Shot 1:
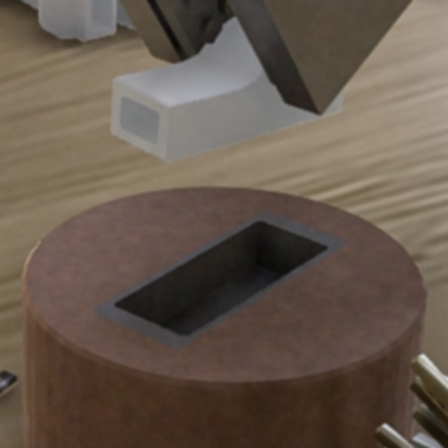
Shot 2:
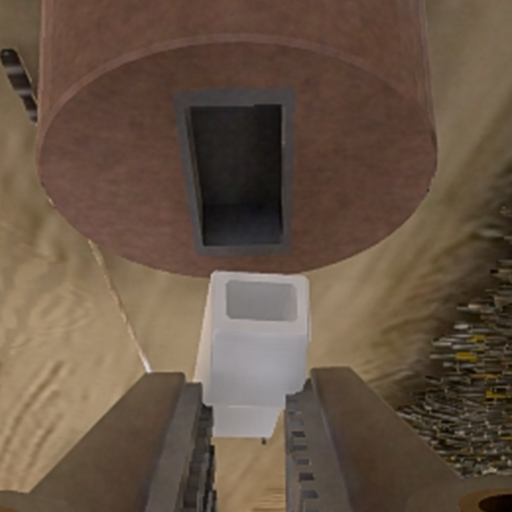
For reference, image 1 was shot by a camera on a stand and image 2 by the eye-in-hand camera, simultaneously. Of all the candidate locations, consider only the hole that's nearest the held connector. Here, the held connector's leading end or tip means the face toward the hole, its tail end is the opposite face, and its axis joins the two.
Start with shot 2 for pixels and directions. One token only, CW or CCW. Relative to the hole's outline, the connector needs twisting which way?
CCW
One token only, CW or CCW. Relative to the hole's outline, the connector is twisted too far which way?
CW
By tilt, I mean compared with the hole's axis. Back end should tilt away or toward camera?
away
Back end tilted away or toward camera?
toward
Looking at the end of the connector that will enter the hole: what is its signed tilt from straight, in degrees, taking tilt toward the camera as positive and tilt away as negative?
-3°
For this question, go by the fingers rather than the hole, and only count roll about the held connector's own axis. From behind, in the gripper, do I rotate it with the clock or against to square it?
against
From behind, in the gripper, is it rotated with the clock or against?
with
